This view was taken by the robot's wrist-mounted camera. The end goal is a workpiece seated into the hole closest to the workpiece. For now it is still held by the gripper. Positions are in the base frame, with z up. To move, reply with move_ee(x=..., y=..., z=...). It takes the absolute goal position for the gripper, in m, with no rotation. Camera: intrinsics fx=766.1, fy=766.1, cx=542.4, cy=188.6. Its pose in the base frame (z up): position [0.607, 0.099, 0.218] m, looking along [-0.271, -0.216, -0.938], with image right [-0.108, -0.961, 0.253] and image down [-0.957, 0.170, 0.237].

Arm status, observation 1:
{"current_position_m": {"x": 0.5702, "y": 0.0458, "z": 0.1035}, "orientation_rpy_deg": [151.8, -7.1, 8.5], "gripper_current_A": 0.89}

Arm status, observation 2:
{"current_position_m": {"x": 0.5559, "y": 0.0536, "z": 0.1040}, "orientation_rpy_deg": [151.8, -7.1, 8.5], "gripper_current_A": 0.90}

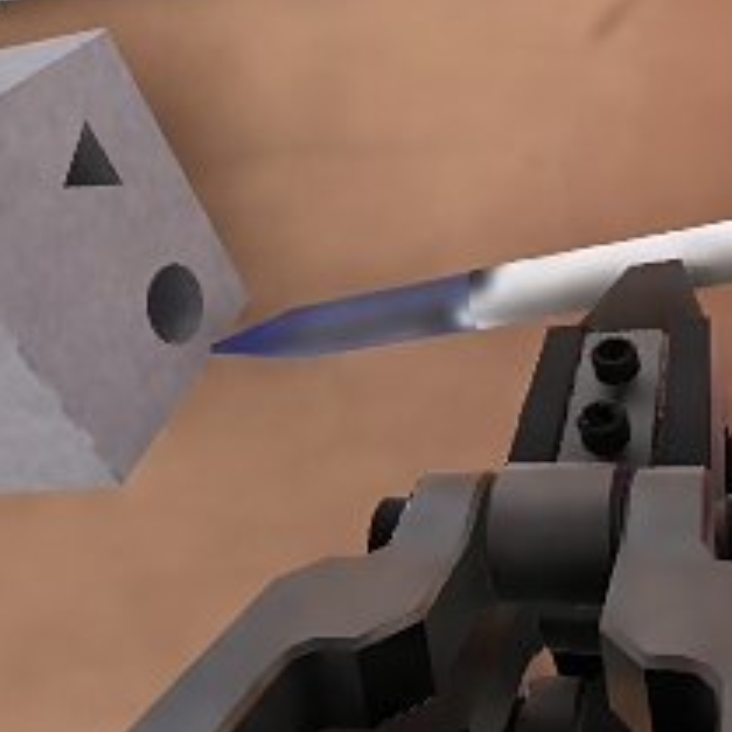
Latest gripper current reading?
0.90 A
